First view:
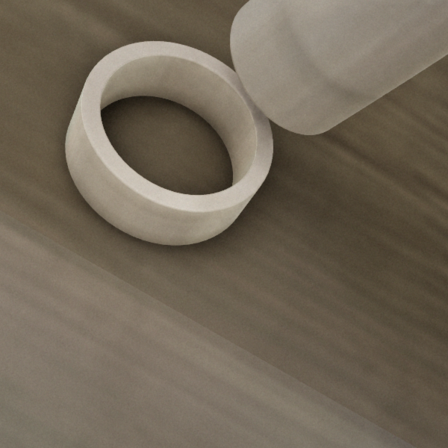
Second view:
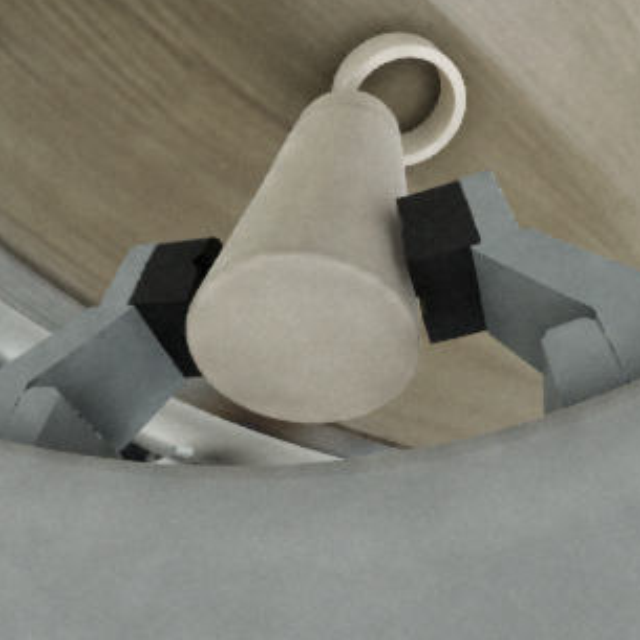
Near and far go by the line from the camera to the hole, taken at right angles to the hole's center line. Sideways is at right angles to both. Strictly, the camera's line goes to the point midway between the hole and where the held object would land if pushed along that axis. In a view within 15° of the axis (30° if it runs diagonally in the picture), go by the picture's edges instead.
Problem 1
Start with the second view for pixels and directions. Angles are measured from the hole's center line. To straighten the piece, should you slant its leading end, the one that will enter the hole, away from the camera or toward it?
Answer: toward

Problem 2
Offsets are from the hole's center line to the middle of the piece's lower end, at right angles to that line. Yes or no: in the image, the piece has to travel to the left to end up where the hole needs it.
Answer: No

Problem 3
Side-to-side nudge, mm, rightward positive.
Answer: 18.8 mm

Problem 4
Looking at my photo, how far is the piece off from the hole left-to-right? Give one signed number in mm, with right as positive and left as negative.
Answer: -18.8 mm

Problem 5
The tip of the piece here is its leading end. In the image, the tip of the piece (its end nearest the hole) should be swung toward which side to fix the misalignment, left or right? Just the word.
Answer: left

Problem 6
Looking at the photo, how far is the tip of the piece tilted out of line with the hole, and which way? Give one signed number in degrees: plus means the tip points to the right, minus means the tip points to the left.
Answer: 7°
